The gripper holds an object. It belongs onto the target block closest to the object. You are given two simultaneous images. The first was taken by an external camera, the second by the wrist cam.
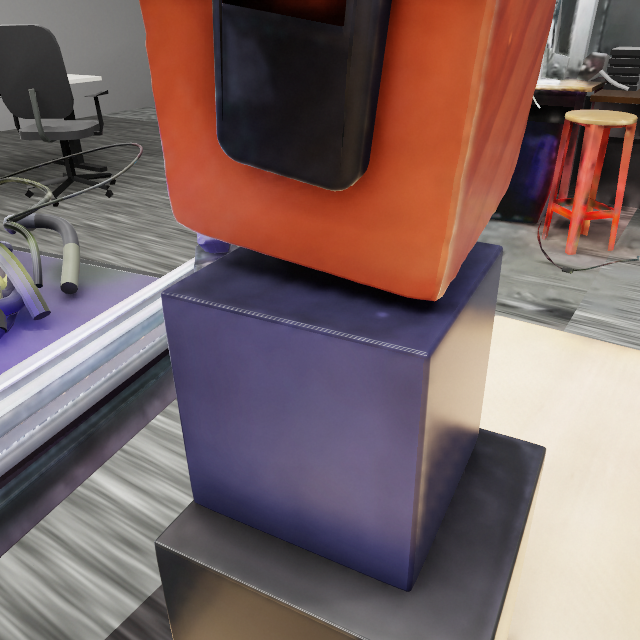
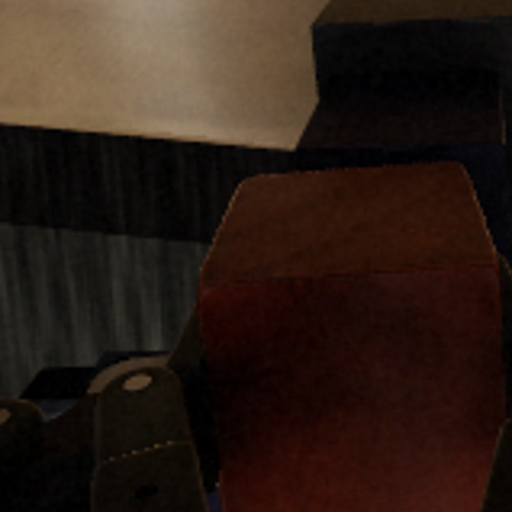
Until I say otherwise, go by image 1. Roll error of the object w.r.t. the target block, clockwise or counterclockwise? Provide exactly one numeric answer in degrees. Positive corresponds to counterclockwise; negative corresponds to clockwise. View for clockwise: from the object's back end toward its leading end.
0.8

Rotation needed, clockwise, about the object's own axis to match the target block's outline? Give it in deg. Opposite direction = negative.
0.8

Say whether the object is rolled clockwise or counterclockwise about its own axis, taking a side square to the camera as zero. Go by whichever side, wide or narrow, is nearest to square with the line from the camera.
clockwise
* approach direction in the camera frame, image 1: [0.02, 0.89, 0.46]
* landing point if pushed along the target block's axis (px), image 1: (354, 248)
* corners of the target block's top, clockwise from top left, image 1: (158, 290), (298, 213), (505, 244), (426, 354)
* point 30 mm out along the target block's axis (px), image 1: (346, 98)
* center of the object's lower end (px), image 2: (361, 271)
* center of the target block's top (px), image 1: (345, 265)
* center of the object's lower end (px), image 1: (354, 204)
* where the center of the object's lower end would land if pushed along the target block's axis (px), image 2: (366, 249)
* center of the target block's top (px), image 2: (403, 241)

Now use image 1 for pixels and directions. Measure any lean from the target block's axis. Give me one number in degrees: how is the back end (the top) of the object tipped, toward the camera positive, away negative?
+10.9°
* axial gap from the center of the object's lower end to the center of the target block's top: 0.91 cm

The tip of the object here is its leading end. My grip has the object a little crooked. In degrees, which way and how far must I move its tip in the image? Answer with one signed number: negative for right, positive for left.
-2.9°

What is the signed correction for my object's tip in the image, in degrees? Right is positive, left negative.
2.9°

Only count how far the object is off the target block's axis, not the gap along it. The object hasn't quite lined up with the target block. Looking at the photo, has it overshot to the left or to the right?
It has overshot to the right.
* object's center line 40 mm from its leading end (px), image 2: (360, 379)
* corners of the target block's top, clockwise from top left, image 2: (292, 147), (506, 146), (511, 332), (312, 325)
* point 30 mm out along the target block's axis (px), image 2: (390, 324)

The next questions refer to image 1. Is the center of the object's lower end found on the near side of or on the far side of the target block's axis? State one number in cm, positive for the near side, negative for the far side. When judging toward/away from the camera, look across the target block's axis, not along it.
-0.92
